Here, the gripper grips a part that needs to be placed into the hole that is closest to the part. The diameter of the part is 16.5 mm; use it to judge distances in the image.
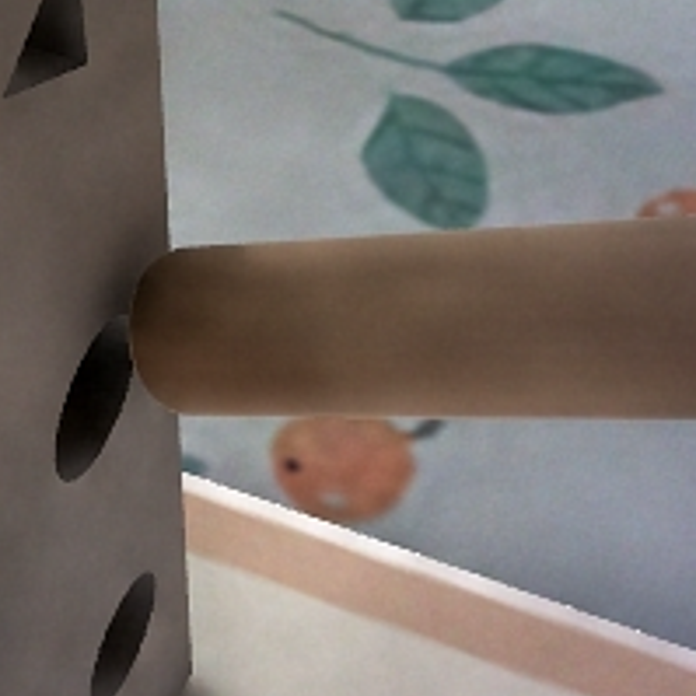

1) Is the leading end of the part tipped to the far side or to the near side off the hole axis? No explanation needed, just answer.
far side
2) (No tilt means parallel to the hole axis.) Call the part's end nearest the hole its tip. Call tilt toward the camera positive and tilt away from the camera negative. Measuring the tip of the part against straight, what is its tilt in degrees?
-18°
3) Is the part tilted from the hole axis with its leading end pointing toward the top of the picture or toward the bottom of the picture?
down
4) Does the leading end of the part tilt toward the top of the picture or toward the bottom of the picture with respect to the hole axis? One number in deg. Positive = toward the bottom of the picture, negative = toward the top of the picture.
+17
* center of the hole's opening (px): x=96, y=398
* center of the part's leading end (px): x=152, y=332
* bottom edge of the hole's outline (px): x=66, y=482
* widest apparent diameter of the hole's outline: 178 px
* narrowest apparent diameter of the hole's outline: 56 px
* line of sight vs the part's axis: 56°
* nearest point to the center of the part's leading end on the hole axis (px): x=121, y=407
